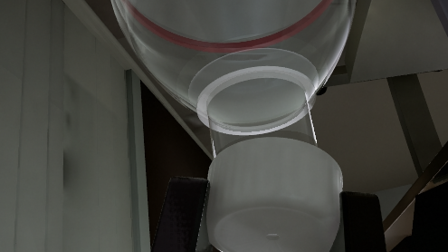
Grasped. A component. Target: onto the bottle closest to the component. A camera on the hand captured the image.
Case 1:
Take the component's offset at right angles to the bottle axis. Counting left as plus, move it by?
1.1 mm

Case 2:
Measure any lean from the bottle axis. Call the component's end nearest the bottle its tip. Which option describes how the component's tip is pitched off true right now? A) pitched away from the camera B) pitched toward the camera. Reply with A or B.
A

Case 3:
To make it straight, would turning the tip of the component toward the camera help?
Yes

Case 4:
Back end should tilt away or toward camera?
away

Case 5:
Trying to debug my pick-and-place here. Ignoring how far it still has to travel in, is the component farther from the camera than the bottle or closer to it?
Closer

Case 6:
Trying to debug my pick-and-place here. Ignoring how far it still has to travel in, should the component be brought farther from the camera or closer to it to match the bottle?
Farther

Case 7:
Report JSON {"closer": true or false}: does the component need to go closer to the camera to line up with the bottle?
{"closer": false}

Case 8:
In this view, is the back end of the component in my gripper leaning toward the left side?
Yes

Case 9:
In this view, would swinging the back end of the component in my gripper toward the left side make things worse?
Yes
